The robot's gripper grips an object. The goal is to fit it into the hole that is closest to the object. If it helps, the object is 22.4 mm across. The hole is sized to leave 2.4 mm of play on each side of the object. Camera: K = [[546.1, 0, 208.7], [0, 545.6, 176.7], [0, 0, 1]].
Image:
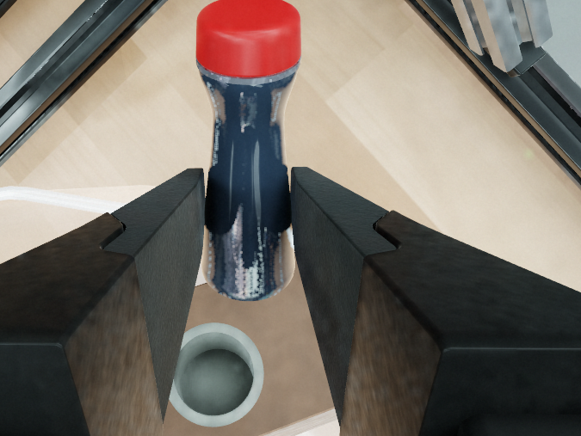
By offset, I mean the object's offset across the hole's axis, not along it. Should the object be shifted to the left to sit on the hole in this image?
Yes

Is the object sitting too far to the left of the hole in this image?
No

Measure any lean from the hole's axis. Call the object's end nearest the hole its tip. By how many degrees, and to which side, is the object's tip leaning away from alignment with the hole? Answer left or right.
1.7 degrees, left

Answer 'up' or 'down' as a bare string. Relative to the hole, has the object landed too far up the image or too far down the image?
up

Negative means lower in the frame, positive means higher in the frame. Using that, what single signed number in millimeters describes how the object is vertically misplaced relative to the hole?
+9.7 mm

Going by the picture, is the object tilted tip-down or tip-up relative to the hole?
tip-down
